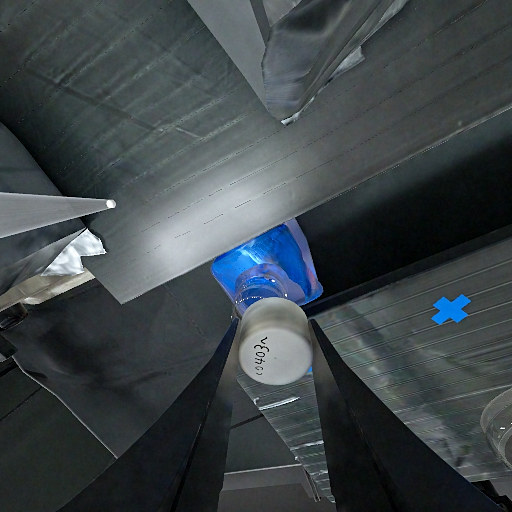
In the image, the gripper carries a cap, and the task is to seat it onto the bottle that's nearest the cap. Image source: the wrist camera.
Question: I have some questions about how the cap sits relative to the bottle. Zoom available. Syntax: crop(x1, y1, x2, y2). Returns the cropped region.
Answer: crop(180, 250, 340, 410)
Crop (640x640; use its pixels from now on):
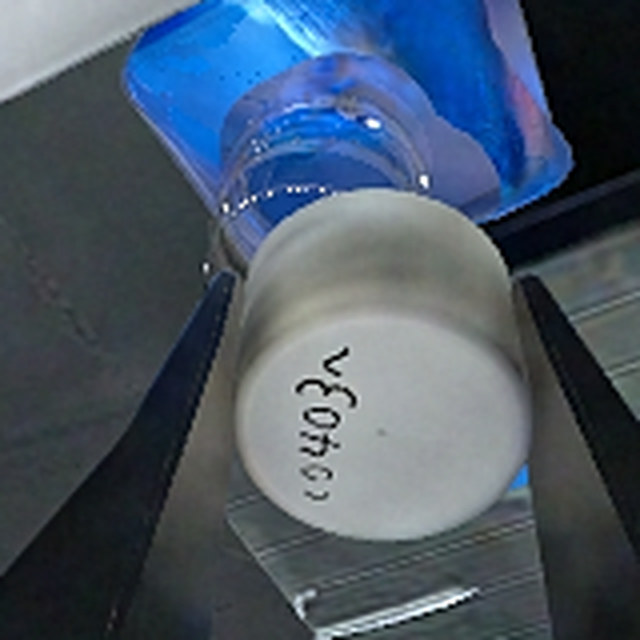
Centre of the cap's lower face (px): (377, 304)
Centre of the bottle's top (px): (304, 274)
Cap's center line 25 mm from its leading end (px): (381, 429)
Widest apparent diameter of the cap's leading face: 269 px
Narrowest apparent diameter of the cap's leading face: 222 px
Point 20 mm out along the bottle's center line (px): (289, 362)
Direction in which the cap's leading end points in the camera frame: [0.05, -0.35, 0.94]
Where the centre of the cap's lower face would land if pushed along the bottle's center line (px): (378, 276)
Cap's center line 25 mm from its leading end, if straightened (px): (369, 433)
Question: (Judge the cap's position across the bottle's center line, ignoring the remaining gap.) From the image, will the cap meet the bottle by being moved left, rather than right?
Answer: Yes
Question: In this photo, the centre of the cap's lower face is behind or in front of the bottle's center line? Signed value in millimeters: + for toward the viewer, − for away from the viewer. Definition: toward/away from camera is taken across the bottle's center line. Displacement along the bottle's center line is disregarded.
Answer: 1.5
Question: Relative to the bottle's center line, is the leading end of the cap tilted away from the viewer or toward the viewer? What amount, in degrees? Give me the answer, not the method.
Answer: Away, 2°
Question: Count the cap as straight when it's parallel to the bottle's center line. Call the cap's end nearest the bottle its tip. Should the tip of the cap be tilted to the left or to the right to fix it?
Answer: The tip should be tilted to the right.
